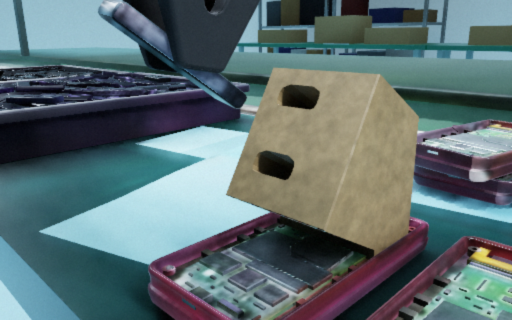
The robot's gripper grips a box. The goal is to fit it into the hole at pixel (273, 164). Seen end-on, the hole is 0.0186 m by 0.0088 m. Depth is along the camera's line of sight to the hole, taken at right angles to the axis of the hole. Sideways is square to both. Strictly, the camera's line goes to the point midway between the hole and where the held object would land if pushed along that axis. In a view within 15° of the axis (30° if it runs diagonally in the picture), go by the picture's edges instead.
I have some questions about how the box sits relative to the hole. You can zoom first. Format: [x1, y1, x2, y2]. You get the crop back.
[60, 0, 340, 280]
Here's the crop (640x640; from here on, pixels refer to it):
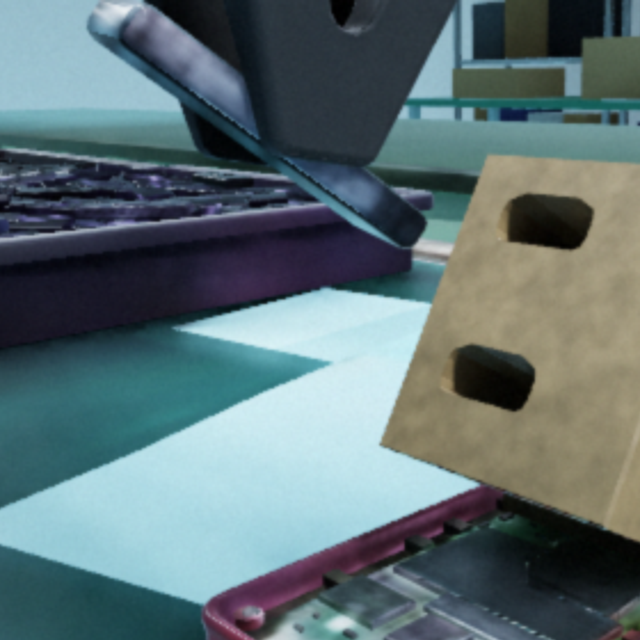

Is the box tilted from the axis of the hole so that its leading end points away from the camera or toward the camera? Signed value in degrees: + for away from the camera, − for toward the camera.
-7.9

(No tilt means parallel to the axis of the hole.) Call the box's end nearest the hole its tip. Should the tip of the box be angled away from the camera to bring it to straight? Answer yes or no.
yes

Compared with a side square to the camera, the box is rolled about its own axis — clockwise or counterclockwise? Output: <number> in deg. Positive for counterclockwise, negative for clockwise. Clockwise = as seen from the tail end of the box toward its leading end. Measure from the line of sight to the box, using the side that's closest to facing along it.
6.3

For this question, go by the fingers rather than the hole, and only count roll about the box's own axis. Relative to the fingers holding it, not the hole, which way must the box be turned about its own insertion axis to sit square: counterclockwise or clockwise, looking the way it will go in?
Counterclockwise

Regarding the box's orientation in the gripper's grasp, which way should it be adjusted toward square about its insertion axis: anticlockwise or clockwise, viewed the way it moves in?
Anticlockwise

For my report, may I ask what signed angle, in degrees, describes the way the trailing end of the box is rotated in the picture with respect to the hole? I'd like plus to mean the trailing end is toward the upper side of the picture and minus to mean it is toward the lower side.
+4.1°

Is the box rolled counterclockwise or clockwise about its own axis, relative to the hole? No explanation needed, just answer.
clockwise

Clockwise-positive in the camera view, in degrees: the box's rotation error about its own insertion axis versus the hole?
12.4°
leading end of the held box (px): (395,225)
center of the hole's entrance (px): (487,375)
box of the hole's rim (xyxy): [440, 343, 534, 411]
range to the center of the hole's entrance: 15.9 cm
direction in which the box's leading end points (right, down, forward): [0.66, 0.42, 0.63]
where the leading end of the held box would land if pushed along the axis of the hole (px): (511,298)
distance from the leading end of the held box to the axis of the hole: 13.0 mm
